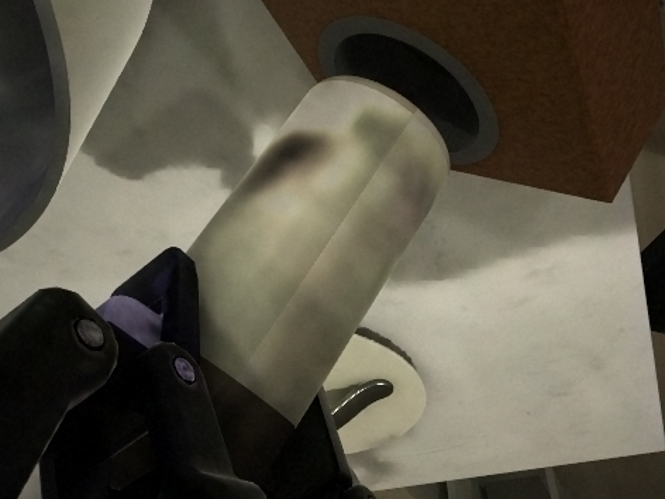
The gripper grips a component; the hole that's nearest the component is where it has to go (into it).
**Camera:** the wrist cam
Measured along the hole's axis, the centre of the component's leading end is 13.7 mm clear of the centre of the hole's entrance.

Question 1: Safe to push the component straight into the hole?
Not yet. Swing the component's rear end 6 degrees farther from the camera, pivoting on its leading end. Then push it straight in.
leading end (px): x=380, y=134
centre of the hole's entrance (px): x=403, y=98
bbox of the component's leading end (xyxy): [313, 72, 452, 187]
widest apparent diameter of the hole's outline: 167 px
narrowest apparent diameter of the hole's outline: 86 px
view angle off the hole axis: 60 degrees
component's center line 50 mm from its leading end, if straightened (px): x=282, y=275
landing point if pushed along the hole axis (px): x=404, y=99
